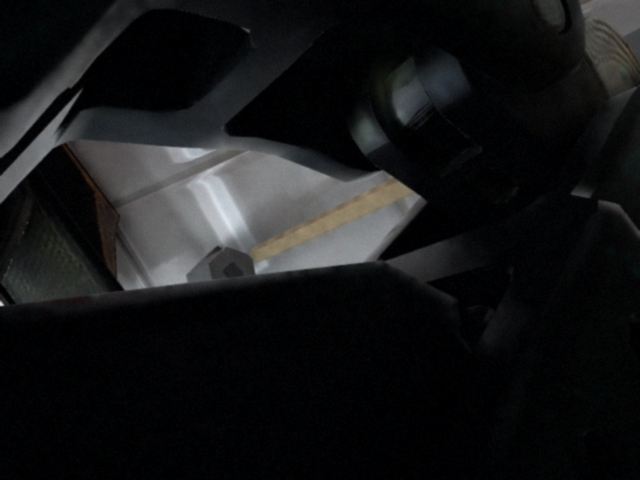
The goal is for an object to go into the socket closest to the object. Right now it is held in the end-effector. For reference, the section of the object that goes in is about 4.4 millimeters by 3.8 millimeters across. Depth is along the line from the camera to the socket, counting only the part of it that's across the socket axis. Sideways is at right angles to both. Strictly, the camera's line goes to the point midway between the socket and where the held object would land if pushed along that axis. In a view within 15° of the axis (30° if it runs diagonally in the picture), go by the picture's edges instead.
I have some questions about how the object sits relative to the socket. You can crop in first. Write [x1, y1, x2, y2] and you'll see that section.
[210, 230, 330, 350]
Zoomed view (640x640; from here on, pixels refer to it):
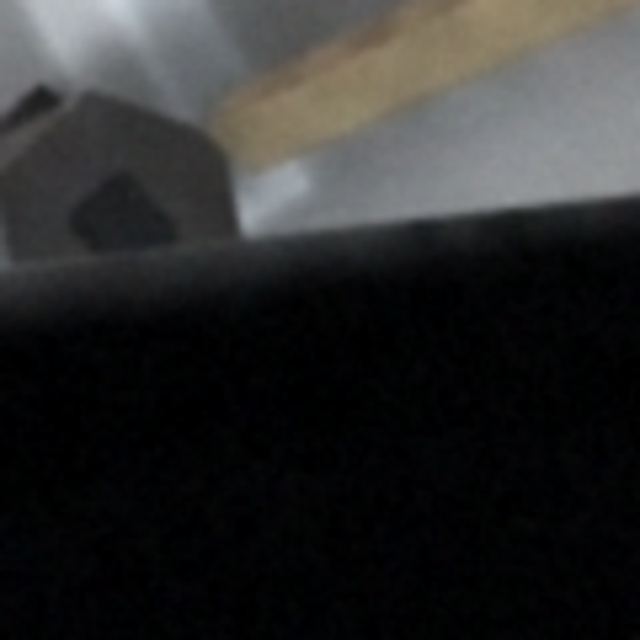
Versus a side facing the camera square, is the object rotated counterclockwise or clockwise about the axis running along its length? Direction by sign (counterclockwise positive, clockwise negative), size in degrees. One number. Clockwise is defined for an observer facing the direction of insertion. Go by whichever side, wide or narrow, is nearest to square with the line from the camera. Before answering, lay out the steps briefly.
Across its leading end, its midline runs from x=219, y=108 to x=272, y=156
Square to the camera, that would run from x=230, y=99 to x=262, y=165
So it's rolled about 25° counterclockwise
So: 25
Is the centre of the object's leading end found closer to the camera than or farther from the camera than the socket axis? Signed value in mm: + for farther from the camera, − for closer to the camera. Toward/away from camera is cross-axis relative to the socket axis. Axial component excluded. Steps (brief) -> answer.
Leading end at x=246, y=132, socket at x=124, y=227
Gap along the axis ≈ 1.8 mm
Pushed straight in, it lands at x=235, y=137
Its miss has a component of 138.6 px farther from the camera
Scale that way ≈ 15.66 px/mm
Offset = 138.6 / 15.66 = 8.9 mm
So: 8.9
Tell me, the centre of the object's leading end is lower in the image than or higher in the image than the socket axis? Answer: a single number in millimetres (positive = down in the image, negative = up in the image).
-2.2
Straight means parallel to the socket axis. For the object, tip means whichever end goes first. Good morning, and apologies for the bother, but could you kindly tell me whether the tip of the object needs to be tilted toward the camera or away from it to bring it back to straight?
Away
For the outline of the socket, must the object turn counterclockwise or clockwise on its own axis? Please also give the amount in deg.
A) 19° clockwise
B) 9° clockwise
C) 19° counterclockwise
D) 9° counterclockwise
B
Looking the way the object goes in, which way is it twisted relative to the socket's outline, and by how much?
Counterclockwise, 9°
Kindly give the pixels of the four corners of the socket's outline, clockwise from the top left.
x=63, y=218, x=122, y=164, x=183, y=235, x=126, y=290
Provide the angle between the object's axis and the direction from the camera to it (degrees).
32
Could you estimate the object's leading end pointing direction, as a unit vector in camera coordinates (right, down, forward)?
[-0.57, 0.25, 0.78]
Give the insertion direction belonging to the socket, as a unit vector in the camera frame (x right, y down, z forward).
[-0.45, 0.19, 0.87]
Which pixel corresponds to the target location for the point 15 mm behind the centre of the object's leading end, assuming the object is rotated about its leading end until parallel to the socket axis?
x=343, y=87
